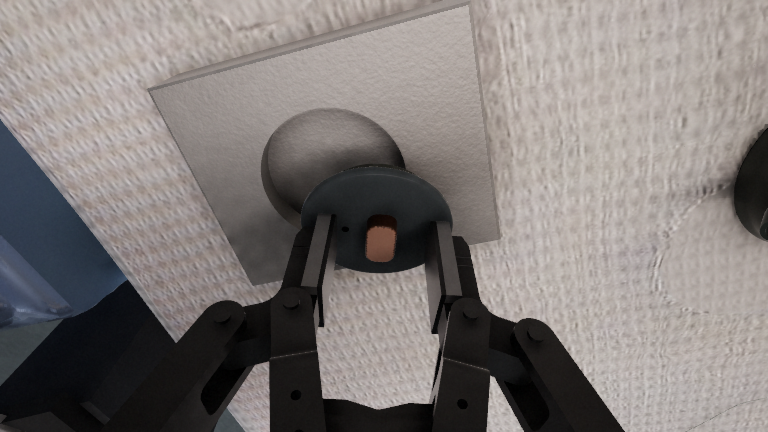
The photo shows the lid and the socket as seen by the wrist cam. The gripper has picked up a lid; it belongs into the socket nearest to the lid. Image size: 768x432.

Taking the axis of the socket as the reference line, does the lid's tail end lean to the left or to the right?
Right

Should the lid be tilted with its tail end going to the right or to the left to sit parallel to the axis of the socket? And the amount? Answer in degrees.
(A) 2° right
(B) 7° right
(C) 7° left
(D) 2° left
D

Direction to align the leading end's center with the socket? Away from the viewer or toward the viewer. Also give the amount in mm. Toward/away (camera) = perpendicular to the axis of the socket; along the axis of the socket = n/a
4.4 mm toward

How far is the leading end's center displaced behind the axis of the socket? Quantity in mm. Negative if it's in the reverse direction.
4.4

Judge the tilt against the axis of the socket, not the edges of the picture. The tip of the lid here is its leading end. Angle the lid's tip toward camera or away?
away

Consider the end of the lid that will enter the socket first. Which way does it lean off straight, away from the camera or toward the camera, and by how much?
Toward the camera, 16°
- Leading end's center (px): (377,207)
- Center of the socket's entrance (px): (333,179)
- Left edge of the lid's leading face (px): (319,199)
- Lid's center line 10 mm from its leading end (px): (376,225)
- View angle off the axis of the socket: 27°
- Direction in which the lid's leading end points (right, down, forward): [0.03, -0.73, 0.68]
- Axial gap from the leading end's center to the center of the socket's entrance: 10.1 mm
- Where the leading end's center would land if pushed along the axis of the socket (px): (378,196)
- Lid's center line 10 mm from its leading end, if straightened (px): (376,220)
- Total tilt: 16°
